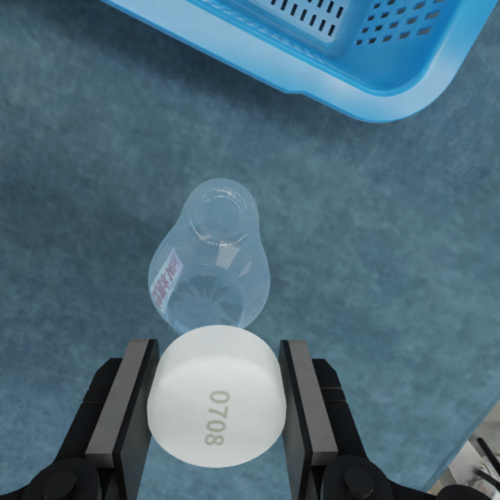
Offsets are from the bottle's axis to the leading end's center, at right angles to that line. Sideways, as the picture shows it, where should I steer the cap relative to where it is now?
Further left
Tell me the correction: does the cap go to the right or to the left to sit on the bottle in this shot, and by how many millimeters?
To the left, 7.7 millimeters
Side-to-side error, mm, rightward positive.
7.7 mm
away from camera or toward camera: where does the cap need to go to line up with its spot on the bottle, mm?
away from camera, 6.5 mm
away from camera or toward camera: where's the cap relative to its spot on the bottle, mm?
toward camera, 6.5 mm
